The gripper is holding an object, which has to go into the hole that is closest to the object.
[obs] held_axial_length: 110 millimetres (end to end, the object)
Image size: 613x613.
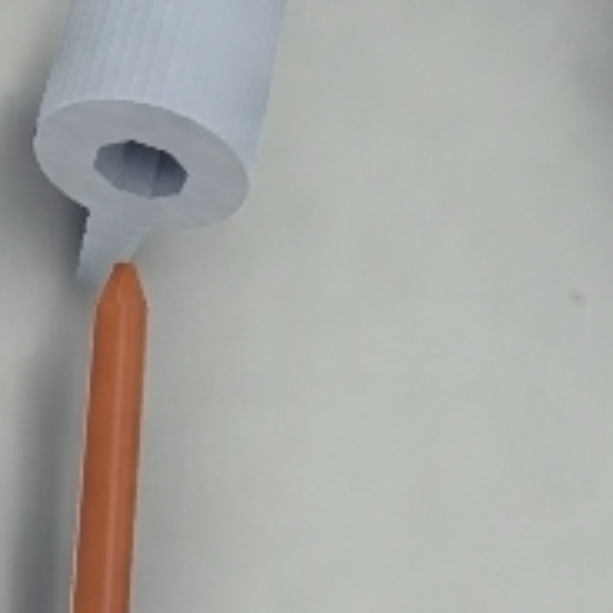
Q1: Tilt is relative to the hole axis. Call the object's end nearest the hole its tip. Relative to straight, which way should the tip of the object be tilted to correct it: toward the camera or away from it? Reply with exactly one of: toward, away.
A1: away
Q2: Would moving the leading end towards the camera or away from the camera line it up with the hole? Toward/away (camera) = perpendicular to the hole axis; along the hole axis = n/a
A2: towards
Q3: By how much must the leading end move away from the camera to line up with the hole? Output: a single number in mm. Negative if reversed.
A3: -6.3
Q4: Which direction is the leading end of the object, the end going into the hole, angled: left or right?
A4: left
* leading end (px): [124, 265]
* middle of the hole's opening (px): [140, 170]
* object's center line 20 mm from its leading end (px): [113, 420]
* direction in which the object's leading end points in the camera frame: [0.06, -0.98, 0.20]
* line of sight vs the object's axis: 69.3°
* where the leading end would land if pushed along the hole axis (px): [140, 198]
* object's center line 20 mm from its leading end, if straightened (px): [89, 411]
